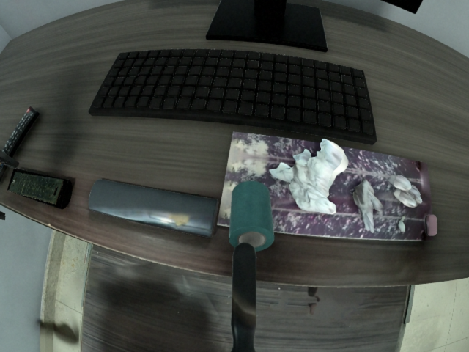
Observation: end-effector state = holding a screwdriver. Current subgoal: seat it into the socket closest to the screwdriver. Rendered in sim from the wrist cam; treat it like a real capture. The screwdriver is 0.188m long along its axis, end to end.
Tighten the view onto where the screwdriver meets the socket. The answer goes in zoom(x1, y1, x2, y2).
zoom(170, 200, 300, 330)
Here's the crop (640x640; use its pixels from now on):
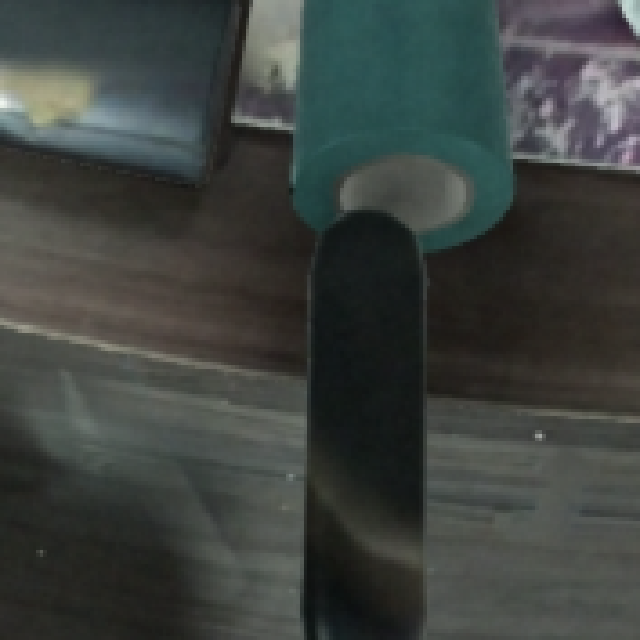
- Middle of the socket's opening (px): (403,197)
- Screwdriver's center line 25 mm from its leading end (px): (367,362)
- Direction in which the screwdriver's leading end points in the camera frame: [0.02, -0.82, 0.58]
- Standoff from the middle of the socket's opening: 3 mm
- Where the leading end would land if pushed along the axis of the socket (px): (368,195)

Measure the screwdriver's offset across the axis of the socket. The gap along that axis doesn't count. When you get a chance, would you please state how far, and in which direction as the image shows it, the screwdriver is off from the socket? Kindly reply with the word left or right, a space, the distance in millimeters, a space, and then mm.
left 6 mm

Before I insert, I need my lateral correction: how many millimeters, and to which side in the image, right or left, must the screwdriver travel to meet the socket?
6 mm, right

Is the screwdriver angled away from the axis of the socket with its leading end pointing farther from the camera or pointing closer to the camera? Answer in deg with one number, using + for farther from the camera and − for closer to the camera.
-15

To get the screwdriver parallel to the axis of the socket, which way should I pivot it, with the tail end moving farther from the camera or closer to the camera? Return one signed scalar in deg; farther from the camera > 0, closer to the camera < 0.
-15
